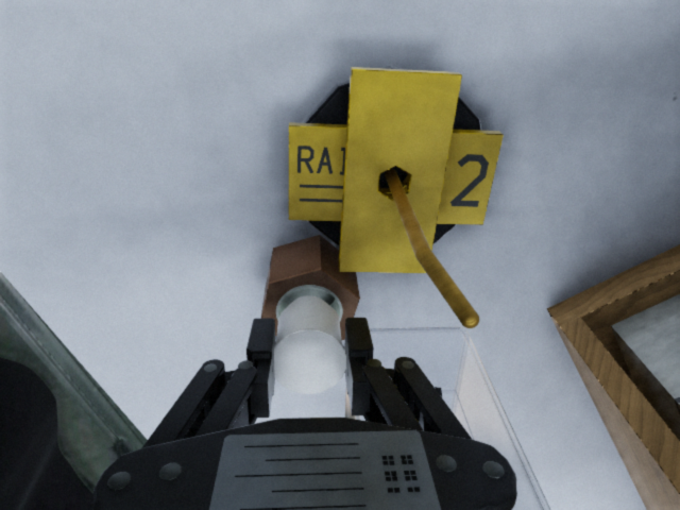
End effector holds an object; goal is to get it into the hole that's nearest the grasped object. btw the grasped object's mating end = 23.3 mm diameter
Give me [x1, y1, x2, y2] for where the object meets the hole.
[240, 270, 400, 430]
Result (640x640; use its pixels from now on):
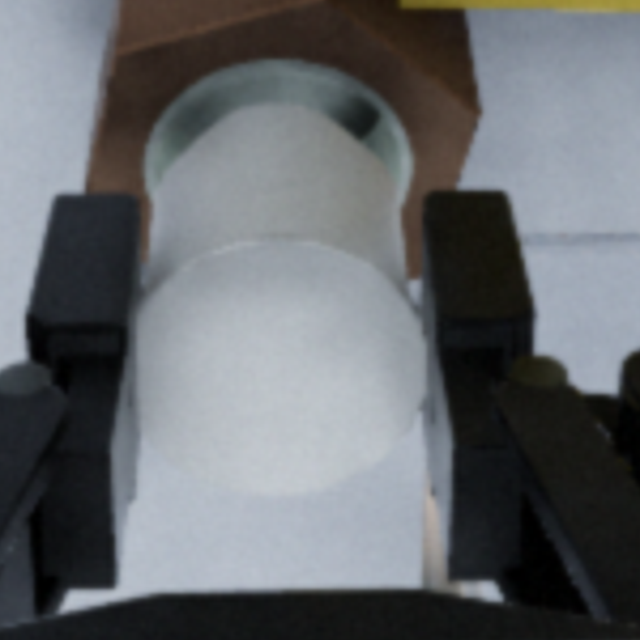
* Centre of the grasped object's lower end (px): (276, 211)
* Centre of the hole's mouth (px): (278, 170)
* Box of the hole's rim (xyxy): [155, 68, 401, 265]
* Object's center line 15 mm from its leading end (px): (276, 299)
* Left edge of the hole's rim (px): (154, 171)
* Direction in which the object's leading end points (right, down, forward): [-0.06, -0.39, 0.92]
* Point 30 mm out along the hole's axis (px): (278, 382)
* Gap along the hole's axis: 6.0 mm
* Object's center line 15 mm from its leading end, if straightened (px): (277, 316)
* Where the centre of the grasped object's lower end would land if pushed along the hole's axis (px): (276, 174)

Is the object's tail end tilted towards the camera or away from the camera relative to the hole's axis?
Towards

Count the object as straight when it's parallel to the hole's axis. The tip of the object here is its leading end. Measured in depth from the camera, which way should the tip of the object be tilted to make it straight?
Toward the camera
